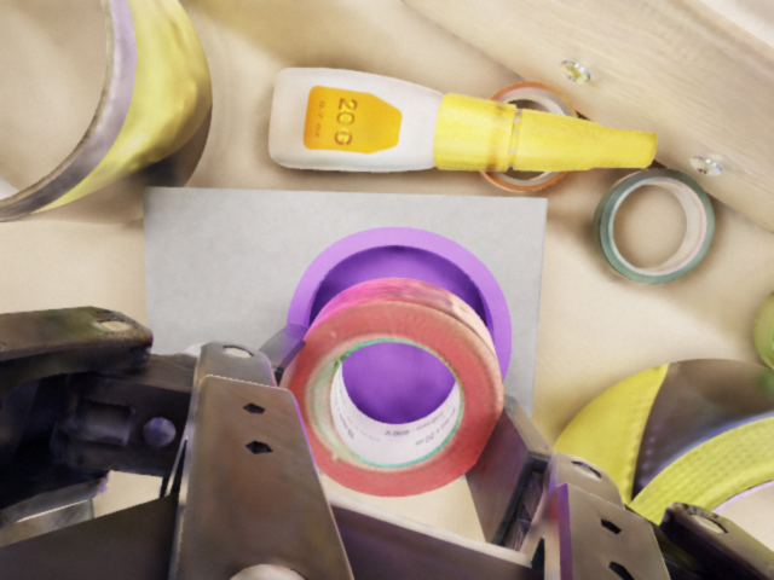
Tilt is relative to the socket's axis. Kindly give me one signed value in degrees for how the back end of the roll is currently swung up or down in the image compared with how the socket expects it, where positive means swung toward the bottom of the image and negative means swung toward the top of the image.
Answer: +11°
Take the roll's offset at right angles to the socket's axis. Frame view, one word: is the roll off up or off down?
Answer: down
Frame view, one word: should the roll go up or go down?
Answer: up
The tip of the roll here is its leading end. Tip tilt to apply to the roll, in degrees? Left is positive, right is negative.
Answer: +4°
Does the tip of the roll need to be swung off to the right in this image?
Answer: No.
